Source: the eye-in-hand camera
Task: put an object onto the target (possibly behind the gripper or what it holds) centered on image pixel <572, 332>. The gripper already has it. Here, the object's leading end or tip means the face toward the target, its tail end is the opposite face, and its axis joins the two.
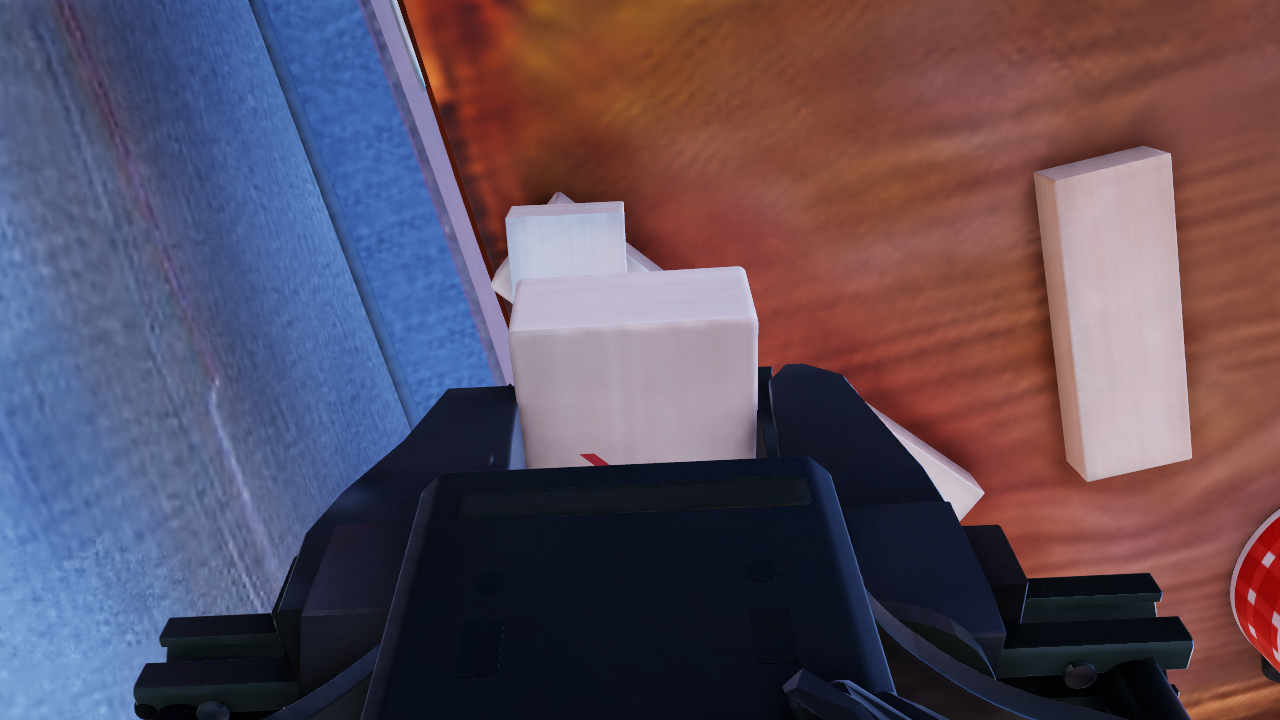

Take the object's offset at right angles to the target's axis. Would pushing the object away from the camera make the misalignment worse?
No
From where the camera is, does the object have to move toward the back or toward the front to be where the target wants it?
back
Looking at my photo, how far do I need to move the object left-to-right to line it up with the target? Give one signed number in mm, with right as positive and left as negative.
-14.1 mm
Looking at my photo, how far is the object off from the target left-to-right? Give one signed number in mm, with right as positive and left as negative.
+14.1 mm
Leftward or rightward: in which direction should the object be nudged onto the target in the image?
Leftward
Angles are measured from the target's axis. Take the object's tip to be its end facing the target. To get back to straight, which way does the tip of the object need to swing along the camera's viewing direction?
Away from the camera
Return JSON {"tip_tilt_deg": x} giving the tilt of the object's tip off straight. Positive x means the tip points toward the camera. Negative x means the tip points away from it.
{"tip_tilt_deg": 11}
